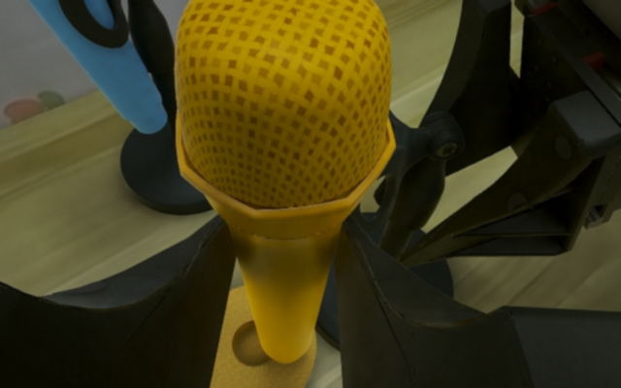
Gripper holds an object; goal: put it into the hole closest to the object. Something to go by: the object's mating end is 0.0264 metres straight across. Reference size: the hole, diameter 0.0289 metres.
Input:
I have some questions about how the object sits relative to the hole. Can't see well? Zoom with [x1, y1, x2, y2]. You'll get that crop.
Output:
[170, 208, 350, 388]
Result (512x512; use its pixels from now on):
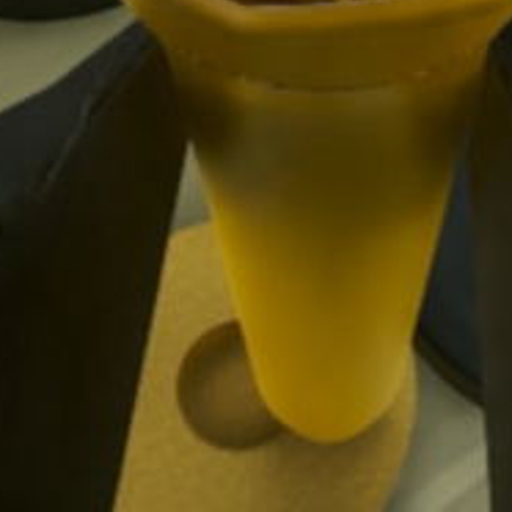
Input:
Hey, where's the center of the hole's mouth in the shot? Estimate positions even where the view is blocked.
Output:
(240, 383)
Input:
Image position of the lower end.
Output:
(328, 383)
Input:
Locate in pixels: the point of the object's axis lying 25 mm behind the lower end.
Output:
(328, 352)
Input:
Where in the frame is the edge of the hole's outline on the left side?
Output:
(176, 382)
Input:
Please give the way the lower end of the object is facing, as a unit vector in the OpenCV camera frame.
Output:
[-0.05, 0.54, 0.84]
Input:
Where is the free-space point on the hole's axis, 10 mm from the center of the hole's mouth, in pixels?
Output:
(237, 371)
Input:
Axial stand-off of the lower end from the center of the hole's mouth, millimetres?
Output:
Can't tell exactly when looking along the axis: roughly 0 to 22 mm. A side view would settle it.
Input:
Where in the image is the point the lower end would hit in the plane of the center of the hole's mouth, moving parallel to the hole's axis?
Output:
(329, 396)
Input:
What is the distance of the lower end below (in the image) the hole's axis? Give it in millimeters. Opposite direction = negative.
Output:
2.8
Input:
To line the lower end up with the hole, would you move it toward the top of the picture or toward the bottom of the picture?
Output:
up
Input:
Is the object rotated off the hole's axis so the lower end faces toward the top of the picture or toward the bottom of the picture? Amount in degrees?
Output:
0°
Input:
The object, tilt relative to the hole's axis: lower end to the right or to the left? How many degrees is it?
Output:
0°
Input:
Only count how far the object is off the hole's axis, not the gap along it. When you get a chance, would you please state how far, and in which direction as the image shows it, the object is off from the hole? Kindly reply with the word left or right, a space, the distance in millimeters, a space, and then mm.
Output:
right 20.1 mm
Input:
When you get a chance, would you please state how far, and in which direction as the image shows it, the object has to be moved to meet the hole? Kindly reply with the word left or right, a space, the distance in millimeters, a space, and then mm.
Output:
left 20.1 mm
